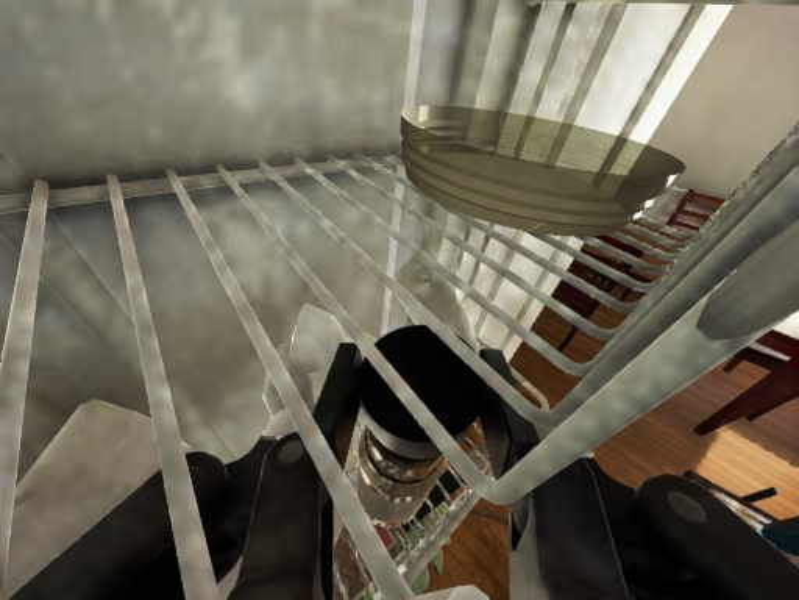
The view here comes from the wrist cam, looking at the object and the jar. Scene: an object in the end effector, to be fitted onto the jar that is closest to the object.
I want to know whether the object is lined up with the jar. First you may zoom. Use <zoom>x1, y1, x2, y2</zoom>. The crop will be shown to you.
<zoom>310, 320, 510, 520</zoom>
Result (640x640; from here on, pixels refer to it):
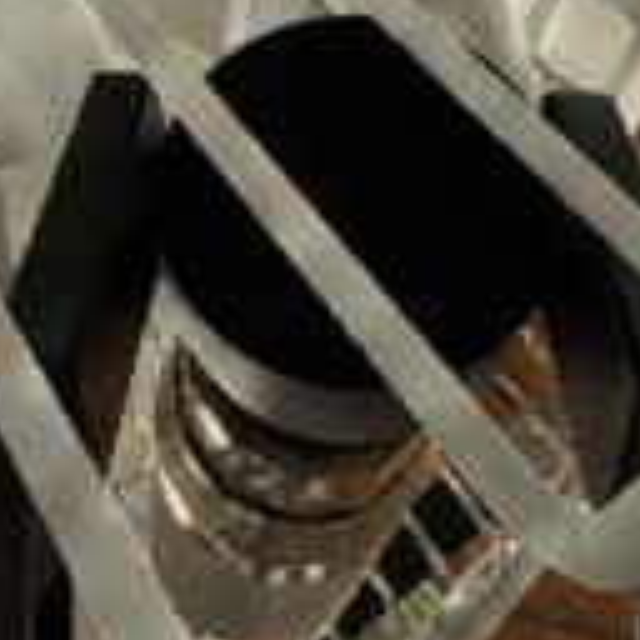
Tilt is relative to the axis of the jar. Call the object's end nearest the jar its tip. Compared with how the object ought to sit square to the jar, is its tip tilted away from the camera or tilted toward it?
Away from the camera
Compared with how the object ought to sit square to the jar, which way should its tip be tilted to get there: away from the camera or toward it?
Toward it
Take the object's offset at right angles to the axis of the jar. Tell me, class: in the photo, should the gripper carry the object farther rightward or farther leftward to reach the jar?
It should carry it farther leftward.
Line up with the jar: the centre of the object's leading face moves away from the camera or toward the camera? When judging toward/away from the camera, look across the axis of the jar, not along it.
Away
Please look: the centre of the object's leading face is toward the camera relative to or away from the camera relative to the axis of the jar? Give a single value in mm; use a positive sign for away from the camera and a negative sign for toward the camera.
-1.7
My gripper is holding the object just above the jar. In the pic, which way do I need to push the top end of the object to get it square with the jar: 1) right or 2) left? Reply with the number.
1
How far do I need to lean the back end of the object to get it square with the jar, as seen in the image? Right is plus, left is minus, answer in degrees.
5°
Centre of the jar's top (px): (316, 326)
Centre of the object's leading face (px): (348, 244)
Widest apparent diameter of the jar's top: 277 px
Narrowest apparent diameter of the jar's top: 254 px
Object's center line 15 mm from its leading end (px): (352, 185)
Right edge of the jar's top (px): (449, 373)
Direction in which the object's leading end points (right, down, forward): [0.02, 0.69, 0.72]
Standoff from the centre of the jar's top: 26.5 mm
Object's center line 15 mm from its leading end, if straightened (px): (368, 175)
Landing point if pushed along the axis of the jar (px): (321, 340)
